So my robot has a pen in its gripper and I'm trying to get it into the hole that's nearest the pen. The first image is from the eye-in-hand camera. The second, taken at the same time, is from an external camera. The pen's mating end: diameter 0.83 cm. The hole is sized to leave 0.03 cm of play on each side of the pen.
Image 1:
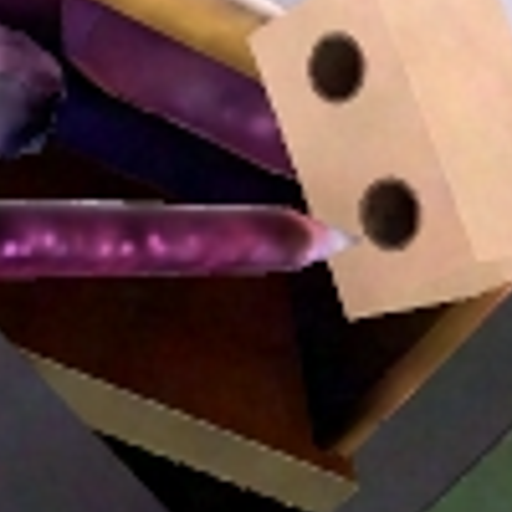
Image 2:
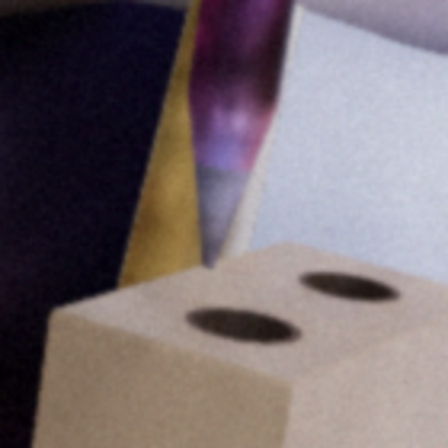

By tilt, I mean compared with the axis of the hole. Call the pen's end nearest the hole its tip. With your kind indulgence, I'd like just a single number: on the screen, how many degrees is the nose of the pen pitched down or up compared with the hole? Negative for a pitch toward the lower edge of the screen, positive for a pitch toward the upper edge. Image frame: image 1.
-4.2°

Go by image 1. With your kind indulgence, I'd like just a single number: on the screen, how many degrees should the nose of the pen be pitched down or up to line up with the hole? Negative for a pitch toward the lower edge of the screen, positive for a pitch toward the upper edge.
+4.2°

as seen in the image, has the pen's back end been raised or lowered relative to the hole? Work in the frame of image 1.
it's been raised.

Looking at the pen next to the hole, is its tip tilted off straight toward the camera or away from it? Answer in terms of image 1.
Its tip is tilted off toward the camera.

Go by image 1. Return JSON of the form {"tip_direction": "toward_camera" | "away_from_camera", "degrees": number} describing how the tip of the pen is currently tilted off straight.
{"tip_direction": "toward_camera", "degrees": 4.3}

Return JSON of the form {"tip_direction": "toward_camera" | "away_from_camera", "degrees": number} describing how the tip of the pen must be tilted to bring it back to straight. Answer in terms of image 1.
{"tip_direction": "away_from_camera", "degrees": 4.3}

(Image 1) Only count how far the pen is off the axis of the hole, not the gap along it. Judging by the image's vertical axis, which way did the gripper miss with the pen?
Down

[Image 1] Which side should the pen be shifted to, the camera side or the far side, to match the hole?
The camera side, 2.3 mm.

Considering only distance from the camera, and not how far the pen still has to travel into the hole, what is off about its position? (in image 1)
It is too far from the camera
